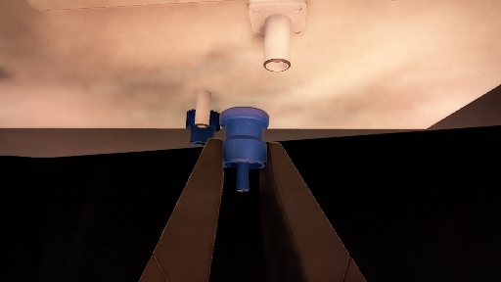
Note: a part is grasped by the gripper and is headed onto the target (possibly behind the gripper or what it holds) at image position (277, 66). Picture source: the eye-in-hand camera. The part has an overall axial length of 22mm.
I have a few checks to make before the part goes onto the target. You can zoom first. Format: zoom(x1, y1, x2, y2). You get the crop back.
zoom(140, 0, 370, 230)
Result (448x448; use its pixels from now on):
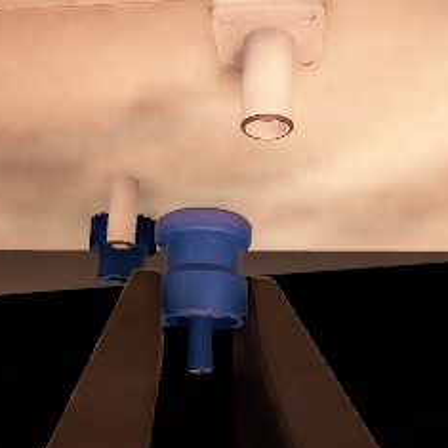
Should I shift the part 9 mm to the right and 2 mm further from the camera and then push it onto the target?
No. Tilt the part's back end 3° further from the camera, pivoting on its leading end. Then make that move, and slide it straight on.
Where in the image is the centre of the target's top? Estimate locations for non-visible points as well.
(267, 129)
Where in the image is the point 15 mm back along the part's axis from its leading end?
(200, 323)
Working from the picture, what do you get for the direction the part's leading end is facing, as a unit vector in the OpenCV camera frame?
[0.02, -0.96, 0.27]
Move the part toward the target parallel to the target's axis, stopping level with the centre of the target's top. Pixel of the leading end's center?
(208, 121)
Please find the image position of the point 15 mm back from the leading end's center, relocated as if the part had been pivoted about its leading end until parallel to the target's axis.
(199, 324)
